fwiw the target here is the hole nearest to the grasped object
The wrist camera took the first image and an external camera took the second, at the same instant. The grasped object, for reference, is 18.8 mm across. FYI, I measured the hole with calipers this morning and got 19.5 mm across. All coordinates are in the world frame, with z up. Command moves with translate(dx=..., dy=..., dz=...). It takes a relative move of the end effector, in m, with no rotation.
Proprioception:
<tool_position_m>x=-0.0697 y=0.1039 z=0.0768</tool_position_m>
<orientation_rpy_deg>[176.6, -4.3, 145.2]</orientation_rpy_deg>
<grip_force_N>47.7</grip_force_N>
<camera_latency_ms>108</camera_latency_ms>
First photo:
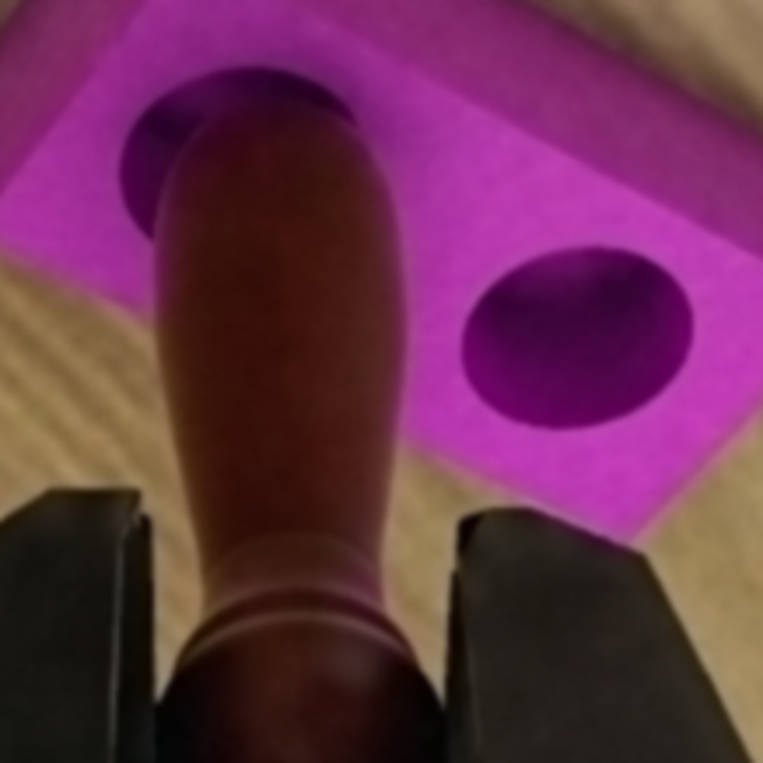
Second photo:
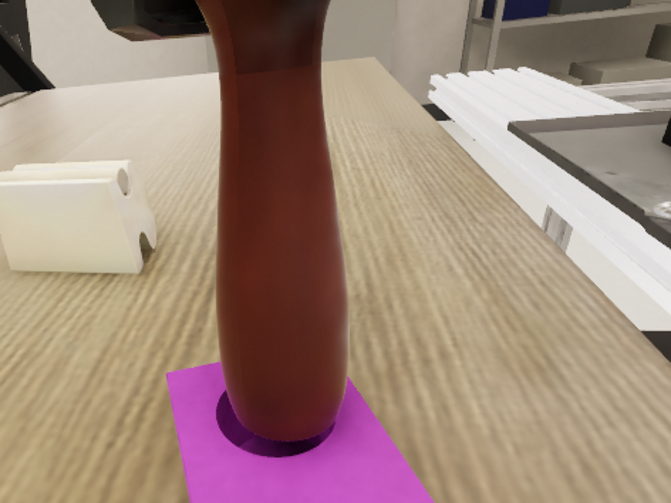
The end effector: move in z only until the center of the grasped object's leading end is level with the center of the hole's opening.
translate(dx=0.0000, dy=0.0000, dz=-0.0020)
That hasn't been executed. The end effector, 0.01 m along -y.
translate(dx=0.0000, dy=-0.0100, dz=0.0000)
